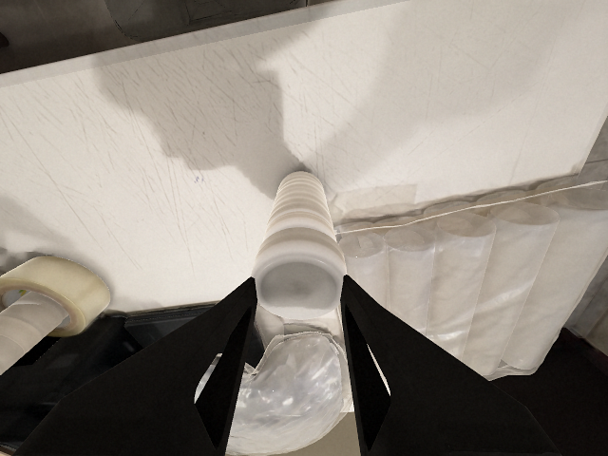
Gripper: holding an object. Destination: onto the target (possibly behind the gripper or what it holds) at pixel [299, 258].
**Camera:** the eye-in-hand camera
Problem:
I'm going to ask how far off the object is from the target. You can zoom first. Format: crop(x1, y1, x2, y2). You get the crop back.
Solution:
crop(200, 170, 360, 330)
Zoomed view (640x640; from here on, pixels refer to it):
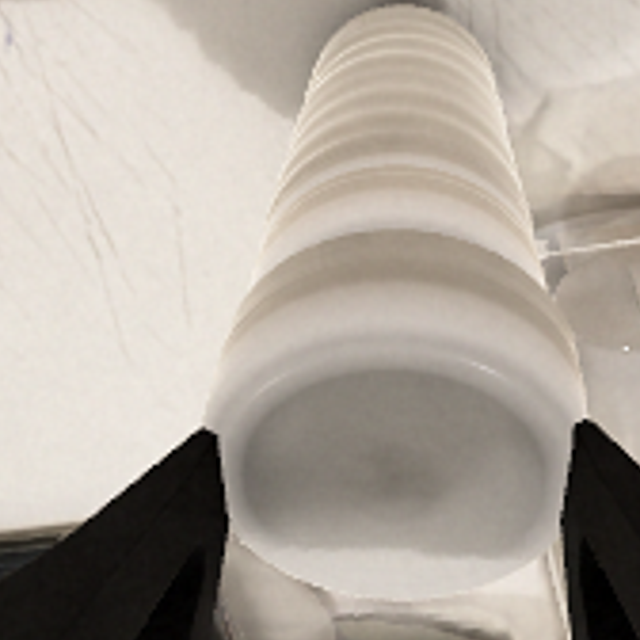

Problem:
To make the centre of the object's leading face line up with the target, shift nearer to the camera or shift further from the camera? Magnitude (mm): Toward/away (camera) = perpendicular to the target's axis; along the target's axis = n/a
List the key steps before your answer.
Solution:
Leading end at (400,380), target at (397,354)
Gap along the axis ≈ 12.3 mm
Pushed straight on, it lands at (400,332)
Its miss has a component of 22.6 px nearer to the camera
Scale that way ≈ 4.89 px/mm
Offset = 22.6 / 4.89 = 4.6 mm
Final answer: Further, 4.6 mm

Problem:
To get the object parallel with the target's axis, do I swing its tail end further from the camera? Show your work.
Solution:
If it were straight, the object would be seen about 39° from end-on
It's seen about 41° from end-on
Its tail end leans 41 - 39 = 2° further from the camera, so its leading end points nearer to the camera
Final answer: No

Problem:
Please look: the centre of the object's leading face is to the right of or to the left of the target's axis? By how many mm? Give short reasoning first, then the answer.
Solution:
Leading end at (400,380), target at (397,354)
Gap along the axis ≈ 12.3 mm
Pushed straight on, it lands at (400,332)
Its miss has a component of 3.4 px to the right
Scale that way ≈ 6.04 px/mm
Offset = 3.4 / 6.04 = 0.6 mm
Final answer: Right, 0.6 mm

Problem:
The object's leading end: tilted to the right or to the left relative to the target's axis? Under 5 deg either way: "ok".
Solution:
ok

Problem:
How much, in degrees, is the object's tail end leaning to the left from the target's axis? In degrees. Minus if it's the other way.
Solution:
+1

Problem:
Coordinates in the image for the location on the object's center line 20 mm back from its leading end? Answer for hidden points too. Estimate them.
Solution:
(394,482)

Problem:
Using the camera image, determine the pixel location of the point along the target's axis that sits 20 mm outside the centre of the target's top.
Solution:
(394,438)

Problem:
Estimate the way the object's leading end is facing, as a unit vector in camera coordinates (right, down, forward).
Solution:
[0.02, -0.52, 0.85]

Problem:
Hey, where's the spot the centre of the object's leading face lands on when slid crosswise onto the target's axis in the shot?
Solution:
(395,403)
